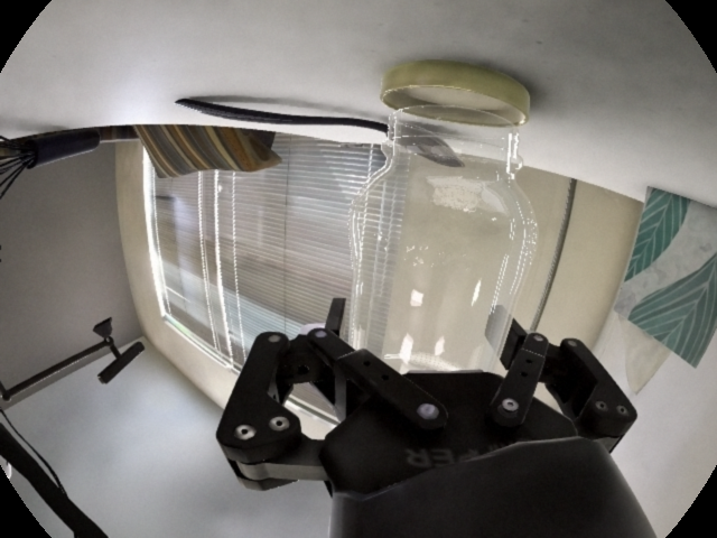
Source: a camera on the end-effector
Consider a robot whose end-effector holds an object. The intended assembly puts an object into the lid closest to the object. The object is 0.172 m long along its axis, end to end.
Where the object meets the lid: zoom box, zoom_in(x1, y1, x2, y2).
zoom_in(230, 60, 670, 500)
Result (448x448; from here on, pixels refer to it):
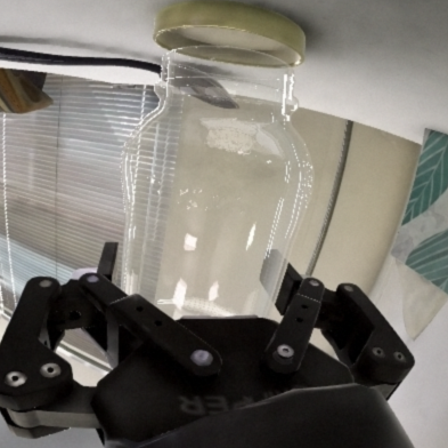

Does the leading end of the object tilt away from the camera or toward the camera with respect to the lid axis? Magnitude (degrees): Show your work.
If it were straight, the object would be seen about 79° from end-on
It's seen about 76° from end-on
Its back end leans 79 - 76 = 3° toward the camera, so its leading end points away from the camera
=> 3° away

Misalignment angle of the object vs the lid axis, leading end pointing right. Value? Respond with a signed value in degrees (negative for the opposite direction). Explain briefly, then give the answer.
Leading end at (228, 64)
50 mm back along its center line: (218, 173)
If it were straight, that would be at (214, 172)
The difference has a component of 4.6 px right
At about 2.17 px/mm, that's 4.6 / 2.17 = 2.1 mm
Its back end leans asin(2.1 / 50) = 2° that way, so its leading end points left
=> -2
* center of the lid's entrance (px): (228, 49)
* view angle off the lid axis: 77°
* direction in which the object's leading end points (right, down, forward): [0.07, -0.95, -0.30]
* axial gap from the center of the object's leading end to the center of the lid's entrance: 5.9 mm
